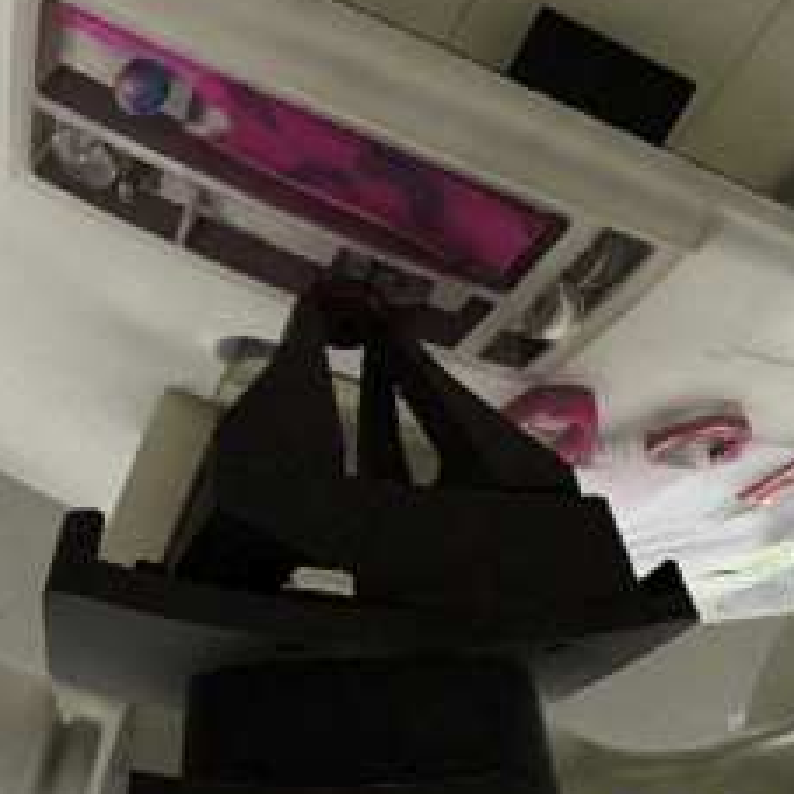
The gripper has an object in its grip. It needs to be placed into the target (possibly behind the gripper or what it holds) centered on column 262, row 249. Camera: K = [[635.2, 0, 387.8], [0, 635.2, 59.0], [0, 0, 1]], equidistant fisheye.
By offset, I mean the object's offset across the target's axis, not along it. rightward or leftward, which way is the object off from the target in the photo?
rightward

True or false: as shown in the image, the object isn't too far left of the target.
True

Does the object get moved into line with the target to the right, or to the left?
left

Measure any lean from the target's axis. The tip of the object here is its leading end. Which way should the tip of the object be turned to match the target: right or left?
Right

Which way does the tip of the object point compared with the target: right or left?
Left

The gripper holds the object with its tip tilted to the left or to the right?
The tip is tilted to the left.

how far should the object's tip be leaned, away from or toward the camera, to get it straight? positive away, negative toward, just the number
-10°
